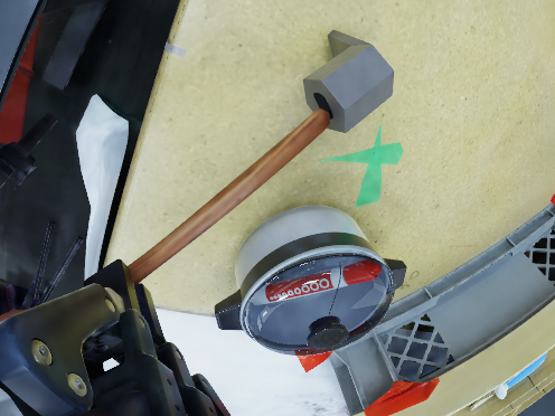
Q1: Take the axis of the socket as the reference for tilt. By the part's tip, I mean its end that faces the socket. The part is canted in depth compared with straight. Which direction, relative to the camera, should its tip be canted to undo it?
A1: Toward the camera

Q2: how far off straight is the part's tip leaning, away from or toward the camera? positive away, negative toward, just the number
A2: +7°

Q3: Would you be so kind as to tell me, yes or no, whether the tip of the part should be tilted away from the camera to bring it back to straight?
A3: No

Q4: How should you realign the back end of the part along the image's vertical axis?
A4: Tilt it up

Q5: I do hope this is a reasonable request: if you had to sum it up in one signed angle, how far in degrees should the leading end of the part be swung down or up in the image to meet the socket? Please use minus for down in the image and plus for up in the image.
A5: -4°

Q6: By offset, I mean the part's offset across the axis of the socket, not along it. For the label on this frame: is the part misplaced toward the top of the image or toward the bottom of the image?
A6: Bottom

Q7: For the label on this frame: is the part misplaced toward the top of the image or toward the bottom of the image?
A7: Bottom
